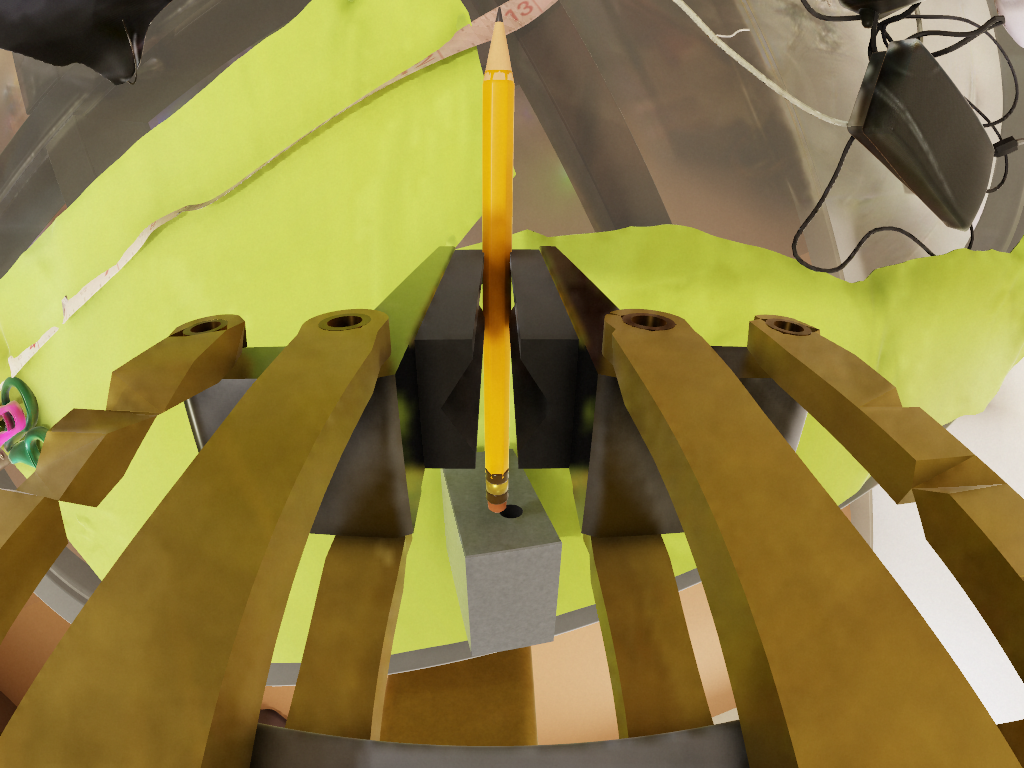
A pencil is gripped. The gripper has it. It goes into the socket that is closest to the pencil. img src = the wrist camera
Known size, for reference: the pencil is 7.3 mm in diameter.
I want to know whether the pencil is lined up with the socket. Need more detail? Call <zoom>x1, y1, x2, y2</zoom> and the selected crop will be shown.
<zoom>400, 430, 560, 590</zoom>
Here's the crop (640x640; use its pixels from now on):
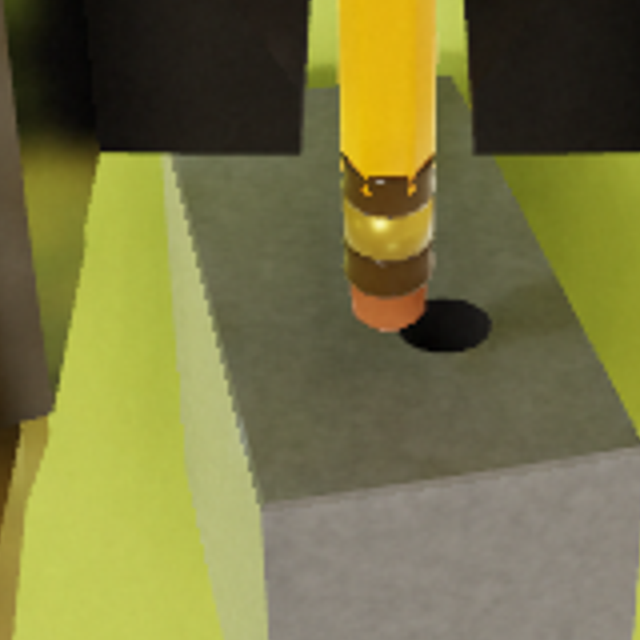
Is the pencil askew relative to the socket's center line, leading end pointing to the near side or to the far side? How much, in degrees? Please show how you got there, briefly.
If it were straight, the pencil would be seen about 54° from end-on
It's seen about 46° from end-on
Its tail end leans 54 - 46 = 8° to the near side, so its leading end points to the far side
Answer: 8° to the far side
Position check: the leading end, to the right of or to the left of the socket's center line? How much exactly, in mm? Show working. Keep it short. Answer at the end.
Leading end at (388, 315), socket at (444, 325)
Gap along the axis ≈ 5.7 mm
Pushed straight in, it lands at (389, 369)
Its miss has a component of 54.7 px left
Scale that way ≈ 11.65 px/mm
Offset = 54.7 / 11.65 = 4.7 mm
Answer: 4.7 mm left
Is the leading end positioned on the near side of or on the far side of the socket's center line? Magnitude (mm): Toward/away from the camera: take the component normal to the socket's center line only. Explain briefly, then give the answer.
Leading end at (388, 315), socket at (444, 325)
Gap along the axis ≈ 5.7 mm
Pushed straight in, it lands at (389, 369)
Its miss has a component of 44.5 px to the near side
Scale that way ≈ 6.86 px/mm
Offset = 44.5 / 6.86 = 6.5 mm
Answer: 6.5 mm to the near side
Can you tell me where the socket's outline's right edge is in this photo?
(492, 325)
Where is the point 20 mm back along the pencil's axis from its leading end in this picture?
(388, 129)
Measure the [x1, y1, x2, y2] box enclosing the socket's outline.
[396, 297, 491, 353]
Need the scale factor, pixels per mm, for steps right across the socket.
11.5
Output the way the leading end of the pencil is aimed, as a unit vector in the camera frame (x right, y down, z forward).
[-0.01, 0.87, 0.50]
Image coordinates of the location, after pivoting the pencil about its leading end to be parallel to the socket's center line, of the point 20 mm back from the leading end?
(387, 107)
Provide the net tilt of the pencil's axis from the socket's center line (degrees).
9
